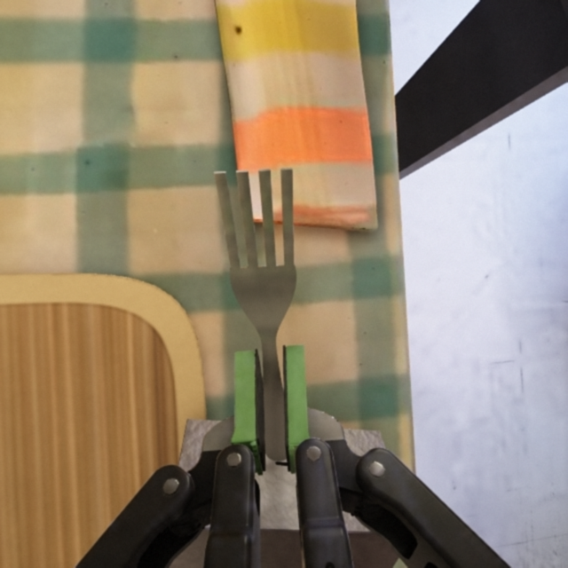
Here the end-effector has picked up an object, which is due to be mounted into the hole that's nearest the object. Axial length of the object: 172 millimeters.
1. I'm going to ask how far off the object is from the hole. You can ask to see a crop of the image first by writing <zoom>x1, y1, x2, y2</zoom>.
<zoom>230, 380, 330, 480</zoom>
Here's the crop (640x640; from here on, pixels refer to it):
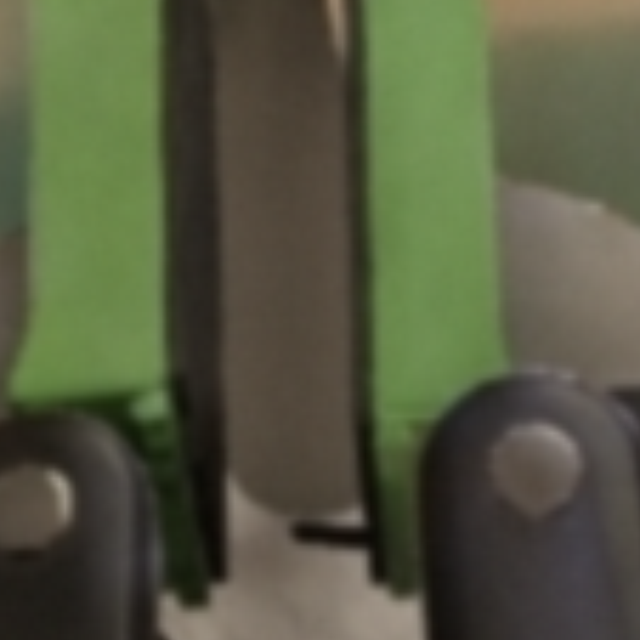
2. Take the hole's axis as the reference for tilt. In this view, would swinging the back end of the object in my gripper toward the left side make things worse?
Yes
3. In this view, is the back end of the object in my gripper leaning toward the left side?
Yes
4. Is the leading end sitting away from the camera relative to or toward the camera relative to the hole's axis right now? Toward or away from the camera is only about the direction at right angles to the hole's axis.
Toward
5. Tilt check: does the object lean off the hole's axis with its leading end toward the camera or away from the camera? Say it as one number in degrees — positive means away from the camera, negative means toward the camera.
+13
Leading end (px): (319, 514)
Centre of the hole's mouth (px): (381, 539)
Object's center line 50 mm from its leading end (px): (291, 208)
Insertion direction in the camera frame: [-0.17, 0.85, 0.50]
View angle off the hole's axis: 36°
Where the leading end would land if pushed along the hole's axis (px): (313, 537)
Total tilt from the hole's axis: 16°
